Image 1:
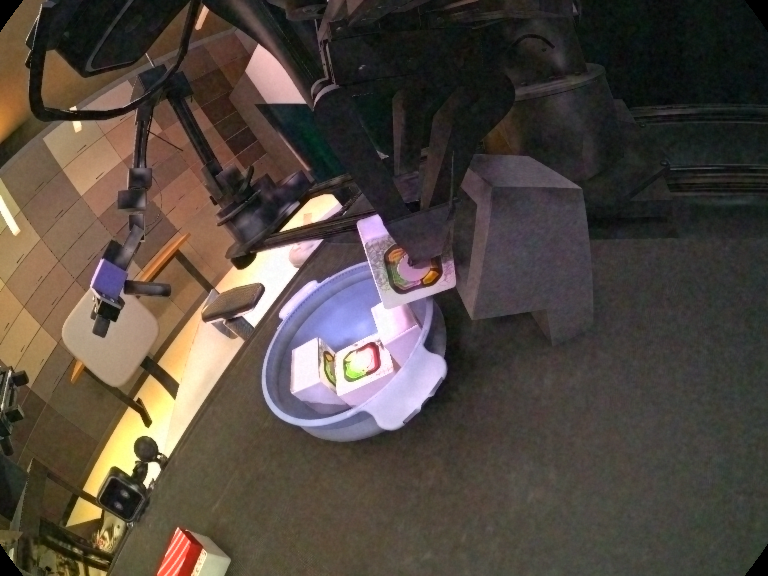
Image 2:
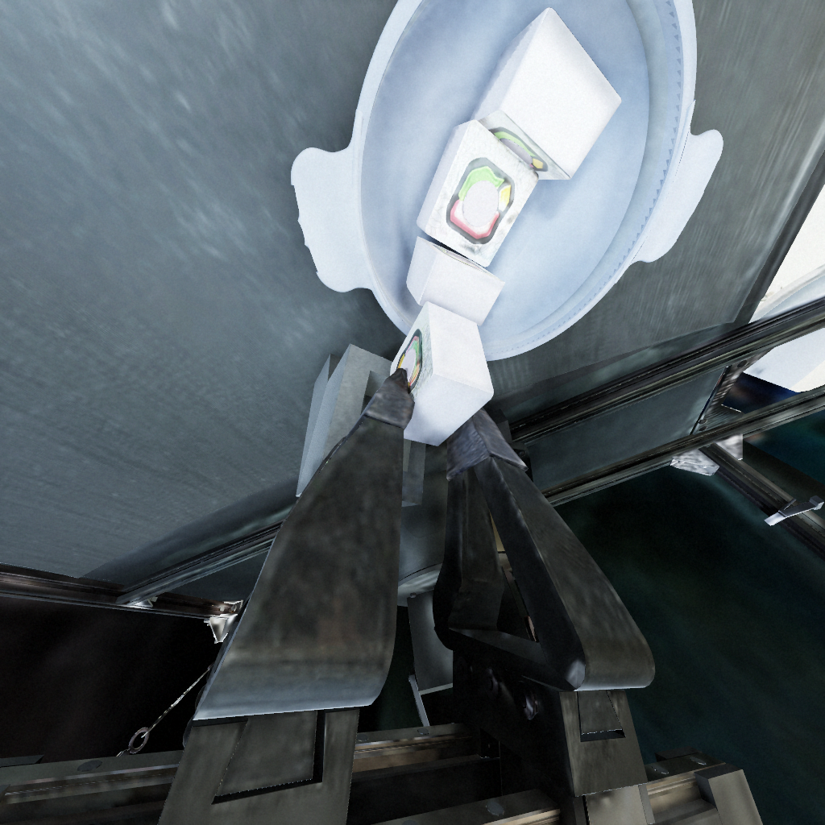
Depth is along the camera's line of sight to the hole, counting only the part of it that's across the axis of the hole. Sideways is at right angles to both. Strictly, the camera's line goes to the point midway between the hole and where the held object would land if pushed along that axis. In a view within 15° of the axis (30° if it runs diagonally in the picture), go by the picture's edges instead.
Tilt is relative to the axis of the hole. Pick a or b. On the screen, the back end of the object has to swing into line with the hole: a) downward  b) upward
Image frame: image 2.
a

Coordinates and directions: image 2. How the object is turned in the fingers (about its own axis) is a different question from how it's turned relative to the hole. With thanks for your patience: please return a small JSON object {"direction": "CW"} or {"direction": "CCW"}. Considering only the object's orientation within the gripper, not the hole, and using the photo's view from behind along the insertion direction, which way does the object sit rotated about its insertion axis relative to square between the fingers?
{"direction": "CCW"}

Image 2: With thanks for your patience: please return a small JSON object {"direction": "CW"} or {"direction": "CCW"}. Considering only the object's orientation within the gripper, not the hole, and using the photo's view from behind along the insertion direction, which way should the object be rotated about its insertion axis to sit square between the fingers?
{"direction": "CW"}

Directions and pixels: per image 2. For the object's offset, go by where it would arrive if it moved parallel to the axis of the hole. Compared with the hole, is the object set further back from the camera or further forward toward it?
Further back

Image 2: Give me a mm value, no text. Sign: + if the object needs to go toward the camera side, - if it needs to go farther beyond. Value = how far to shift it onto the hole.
11

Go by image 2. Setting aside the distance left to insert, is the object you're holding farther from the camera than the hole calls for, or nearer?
Farther
